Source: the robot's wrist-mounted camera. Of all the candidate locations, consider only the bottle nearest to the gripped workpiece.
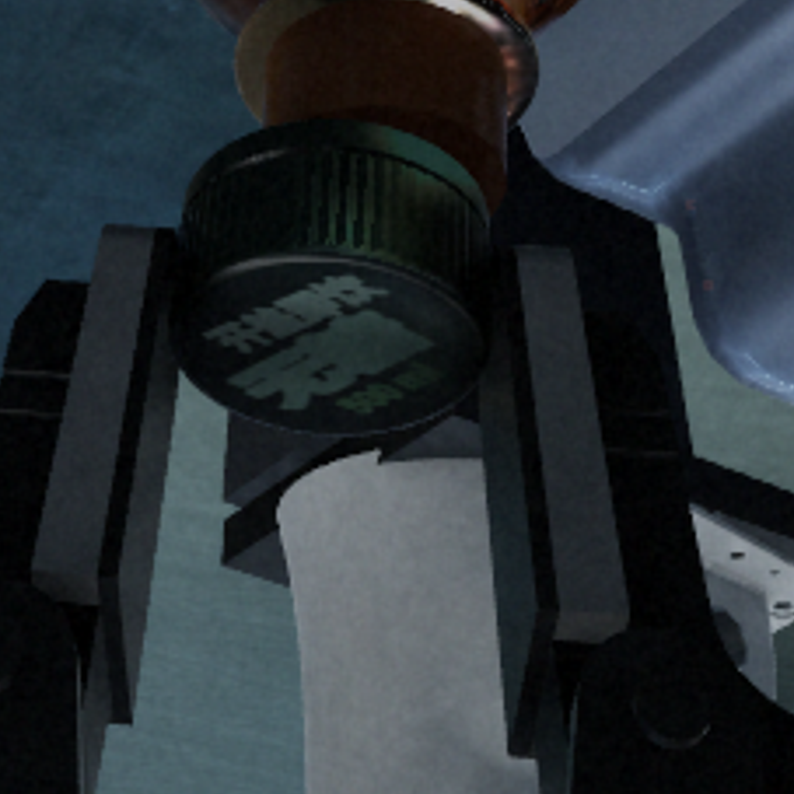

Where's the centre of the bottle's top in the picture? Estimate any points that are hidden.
(381, 183)
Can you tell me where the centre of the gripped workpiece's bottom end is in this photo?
(334, 219)
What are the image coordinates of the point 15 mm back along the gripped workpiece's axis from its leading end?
(331, 347)
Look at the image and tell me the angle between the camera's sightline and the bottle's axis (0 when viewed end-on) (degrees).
54.3°
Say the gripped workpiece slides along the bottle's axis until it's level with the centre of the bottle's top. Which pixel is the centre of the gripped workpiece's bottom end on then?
(334, 192)
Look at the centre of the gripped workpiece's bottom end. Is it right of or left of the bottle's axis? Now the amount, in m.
Left, 0.0048 m
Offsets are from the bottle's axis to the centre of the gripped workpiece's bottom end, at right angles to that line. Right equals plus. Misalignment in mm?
-4.8 mm
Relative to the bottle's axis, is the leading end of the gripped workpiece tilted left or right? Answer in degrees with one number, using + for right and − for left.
0.0
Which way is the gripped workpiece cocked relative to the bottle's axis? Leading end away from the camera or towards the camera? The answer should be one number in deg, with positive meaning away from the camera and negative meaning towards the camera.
4.0
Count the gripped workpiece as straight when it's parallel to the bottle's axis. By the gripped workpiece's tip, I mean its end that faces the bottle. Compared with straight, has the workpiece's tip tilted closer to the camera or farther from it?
Farther from the camera.
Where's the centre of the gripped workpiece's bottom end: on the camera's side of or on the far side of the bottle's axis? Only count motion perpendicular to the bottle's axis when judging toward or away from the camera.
Far side
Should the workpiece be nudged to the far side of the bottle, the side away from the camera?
No
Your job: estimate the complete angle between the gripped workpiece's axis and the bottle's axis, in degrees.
4.0°
